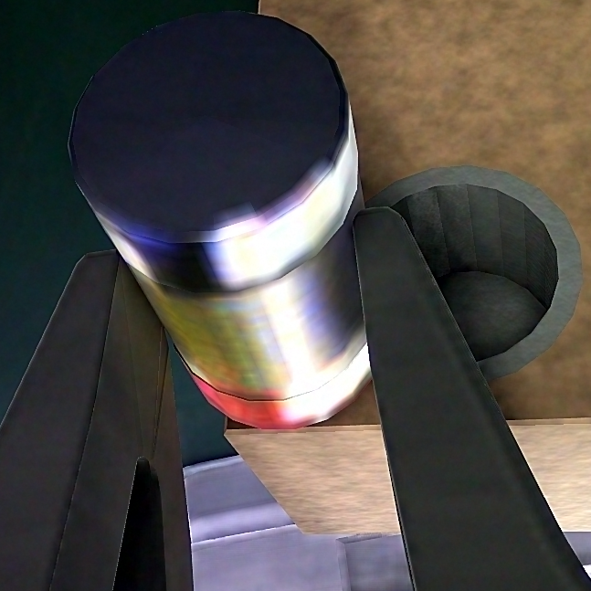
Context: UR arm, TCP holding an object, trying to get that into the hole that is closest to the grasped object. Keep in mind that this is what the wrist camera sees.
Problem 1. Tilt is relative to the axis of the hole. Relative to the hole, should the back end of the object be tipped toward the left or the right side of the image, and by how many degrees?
Toward the left side, 4 degrees
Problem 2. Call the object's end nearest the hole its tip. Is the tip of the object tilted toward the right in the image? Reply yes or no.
no
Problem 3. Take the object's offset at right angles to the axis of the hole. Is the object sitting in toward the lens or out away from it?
in
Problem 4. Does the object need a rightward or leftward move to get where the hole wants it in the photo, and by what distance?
Rightward, 17 mm
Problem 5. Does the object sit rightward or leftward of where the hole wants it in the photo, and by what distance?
Leftward, 17 mm
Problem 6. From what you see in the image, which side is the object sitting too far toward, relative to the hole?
The left
